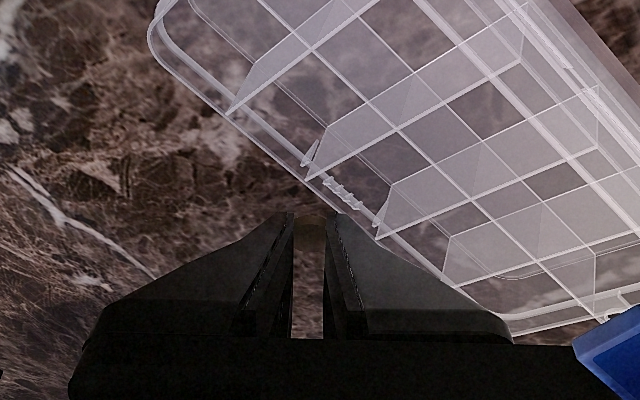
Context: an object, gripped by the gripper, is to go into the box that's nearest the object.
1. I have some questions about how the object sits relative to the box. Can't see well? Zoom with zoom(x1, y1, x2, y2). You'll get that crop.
zoom(140, 10, 530, 400)
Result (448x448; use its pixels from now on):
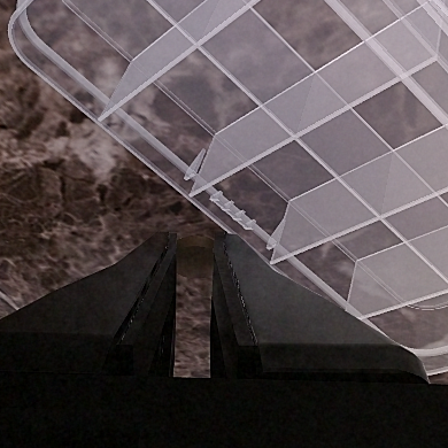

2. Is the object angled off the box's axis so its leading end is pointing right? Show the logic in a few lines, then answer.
Leading end at (196, 246)
10 mm back along its center line: (195, 284)
If it were straight, that would be at (182, 282)
The difference has a component of 12.4 px right
At about 4.73 px/mm, that's 12.4 / 4.73 = 2.6 mm
Its tail end leans asin(2.6 / 10) = 15° that way, so its leading end points left
So: No

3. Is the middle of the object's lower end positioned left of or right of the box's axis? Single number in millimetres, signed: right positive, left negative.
-14.2

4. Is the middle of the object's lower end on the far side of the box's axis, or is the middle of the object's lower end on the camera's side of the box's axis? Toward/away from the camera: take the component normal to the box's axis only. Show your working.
Leading end at (196, 246), box at (281, 207)
Gap along the axis ≈ 3.3 mm
Pushed straight in, it lands at (200, 235)
Its miss has a component of 52.7 px away from the camera
Scale that way ≈ 2.94 px/mm
Offset = 52.7 / 2.94 = 17.9 mm
So: Far side
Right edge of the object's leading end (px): (222, 249)
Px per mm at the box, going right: 4.9
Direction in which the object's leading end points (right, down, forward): [0.02, -0.78, 0.62]
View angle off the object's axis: 54 degrees
